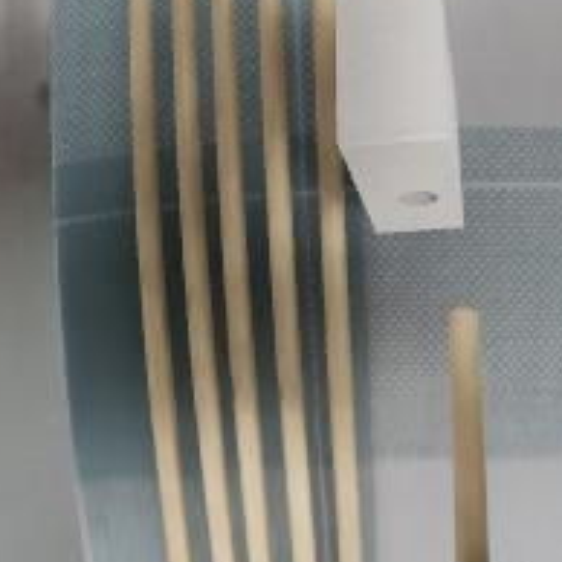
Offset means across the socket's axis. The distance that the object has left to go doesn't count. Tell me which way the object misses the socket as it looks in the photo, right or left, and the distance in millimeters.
Right, 6.0 millimeters
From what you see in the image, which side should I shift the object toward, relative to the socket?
The left
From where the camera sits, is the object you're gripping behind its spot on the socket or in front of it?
In front
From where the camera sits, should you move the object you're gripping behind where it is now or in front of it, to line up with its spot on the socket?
Behind
